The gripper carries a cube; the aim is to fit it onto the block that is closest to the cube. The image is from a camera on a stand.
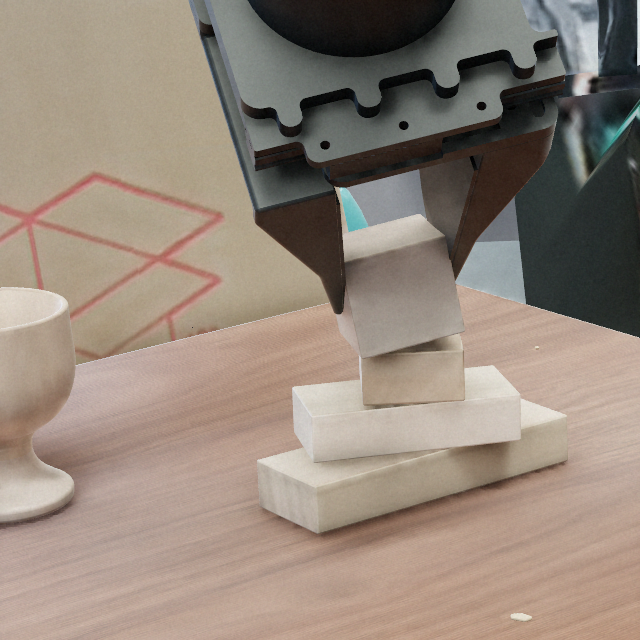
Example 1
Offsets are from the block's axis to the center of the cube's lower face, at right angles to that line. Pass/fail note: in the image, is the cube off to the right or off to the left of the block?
Off to the left
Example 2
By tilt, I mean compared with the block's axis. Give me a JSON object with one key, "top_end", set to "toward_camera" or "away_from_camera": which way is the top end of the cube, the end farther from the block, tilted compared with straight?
{"top_end": "toward_camera"}
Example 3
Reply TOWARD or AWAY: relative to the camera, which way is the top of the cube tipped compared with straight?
TOWARD
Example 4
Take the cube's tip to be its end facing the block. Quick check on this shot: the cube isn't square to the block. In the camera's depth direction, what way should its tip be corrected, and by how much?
Toward the camera, 2°
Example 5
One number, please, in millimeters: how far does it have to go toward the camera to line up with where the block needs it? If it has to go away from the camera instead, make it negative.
-4 mm
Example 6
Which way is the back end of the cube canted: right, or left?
It's canted left.
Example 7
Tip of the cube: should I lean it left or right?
Left.
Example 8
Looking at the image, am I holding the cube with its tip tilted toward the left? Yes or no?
No
